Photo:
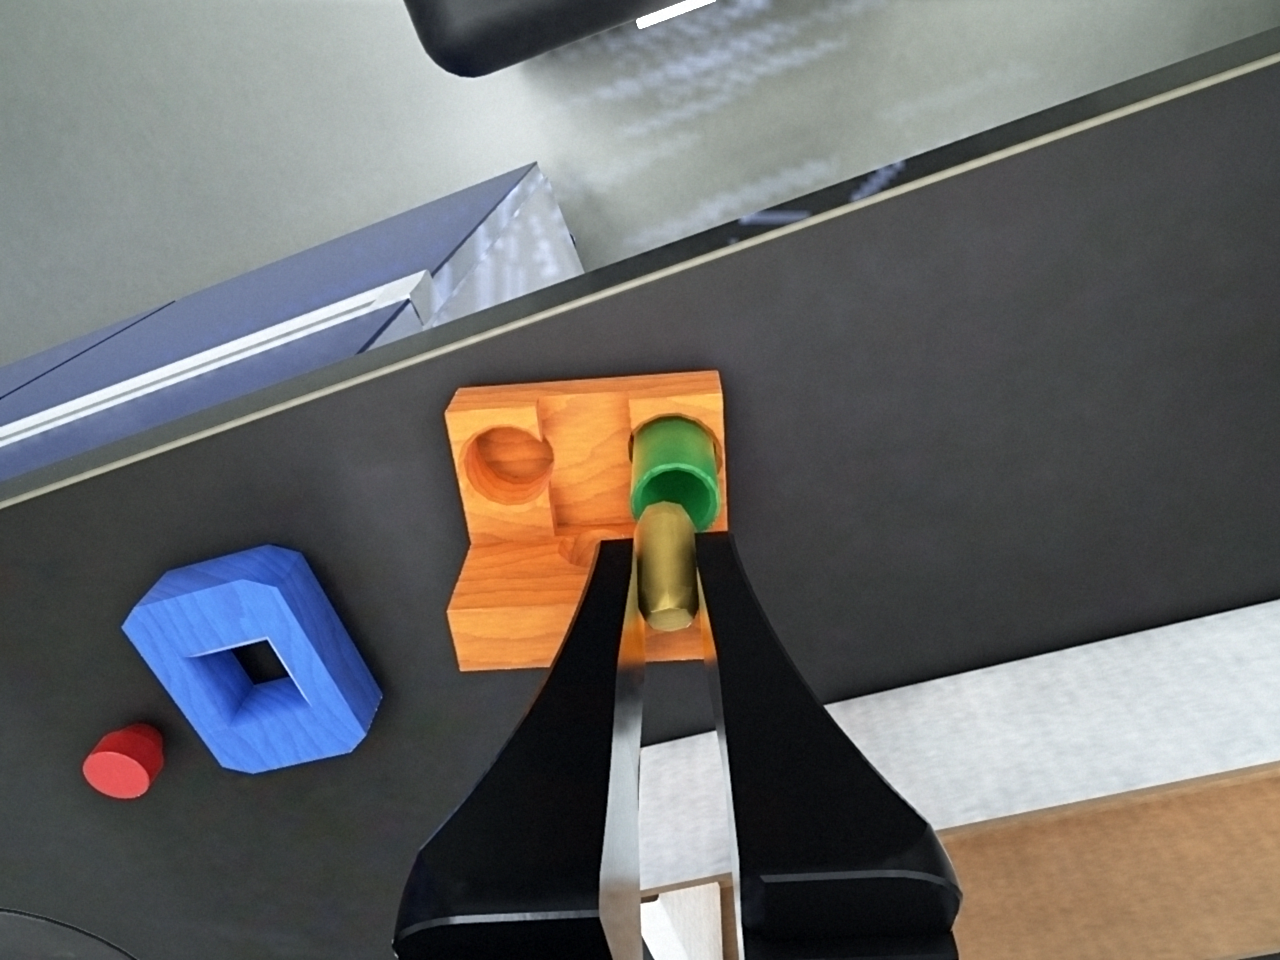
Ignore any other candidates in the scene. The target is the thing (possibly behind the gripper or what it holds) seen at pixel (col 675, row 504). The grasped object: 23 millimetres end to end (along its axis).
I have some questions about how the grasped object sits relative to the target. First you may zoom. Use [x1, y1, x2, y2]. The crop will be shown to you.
[490, 380, 790, 680]
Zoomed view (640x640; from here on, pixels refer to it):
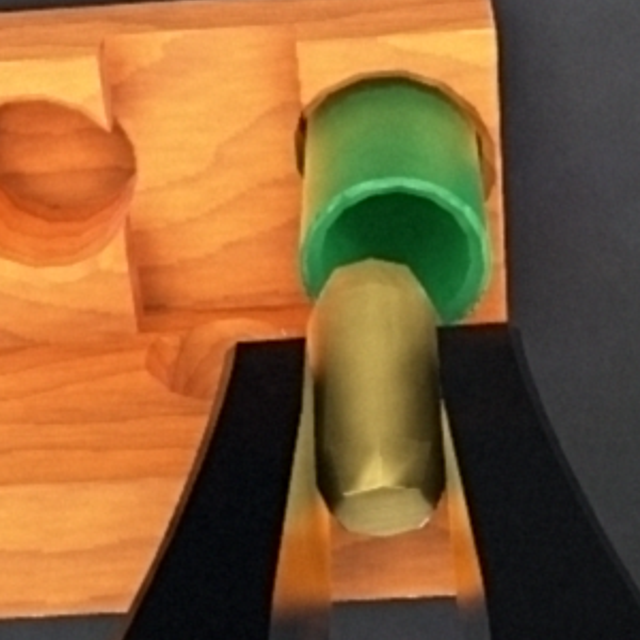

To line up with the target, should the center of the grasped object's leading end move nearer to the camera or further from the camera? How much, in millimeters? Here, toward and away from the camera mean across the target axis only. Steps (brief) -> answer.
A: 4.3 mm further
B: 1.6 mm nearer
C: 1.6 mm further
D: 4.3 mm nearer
Leading end at [371, 285], target at [395, 265]
Gap along the axis ≈ 6.5 mm
Pushed straight in, it lands at [371, 250]
Its miss has a component of 15.1 px nearer to the camera
Scale that way ≈ 9.36 px/mm
Offset = 15.1 / 9.36 = 1.6 mm
Answer: C

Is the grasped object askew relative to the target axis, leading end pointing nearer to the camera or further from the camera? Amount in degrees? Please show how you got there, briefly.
If it were straight, the grasped object would be seen about 30° from end-on
It's seen about 54° from end-on
Its rear end leans 54 - 30 = 24° further from the camera, so its leading end points nearer to the camera
Answer: 24° nearer

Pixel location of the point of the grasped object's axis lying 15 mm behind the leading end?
[378, 429]

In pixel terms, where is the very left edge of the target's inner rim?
[312, 267]

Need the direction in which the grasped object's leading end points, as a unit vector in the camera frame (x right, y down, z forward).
[-0.02, -0.79, 0.61]
